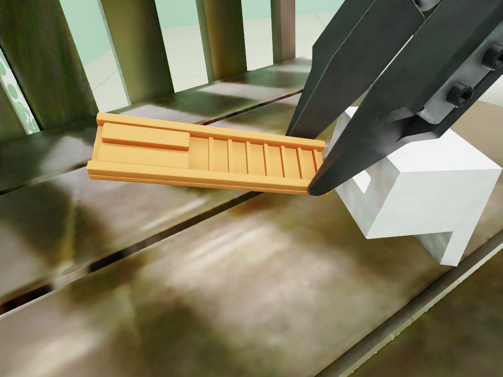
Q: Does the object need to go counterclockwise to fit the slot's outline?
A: Yes
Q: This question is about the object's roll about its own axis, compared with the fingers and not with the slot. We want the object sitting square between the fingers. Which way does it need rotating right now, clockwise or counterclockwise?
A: It needs rotating counterclockwise, by 25°.
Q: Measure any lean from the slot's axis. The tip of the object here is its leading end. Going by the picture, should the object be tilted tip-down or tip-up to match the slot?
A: tip-up
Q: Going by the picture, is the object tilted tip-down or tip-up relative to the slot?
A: tip-down
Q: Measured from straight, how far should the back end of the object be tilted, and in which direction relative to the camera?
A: 2°, away from the camera
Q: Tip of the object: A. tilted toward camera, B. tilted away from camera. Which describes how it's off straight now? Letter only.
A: B
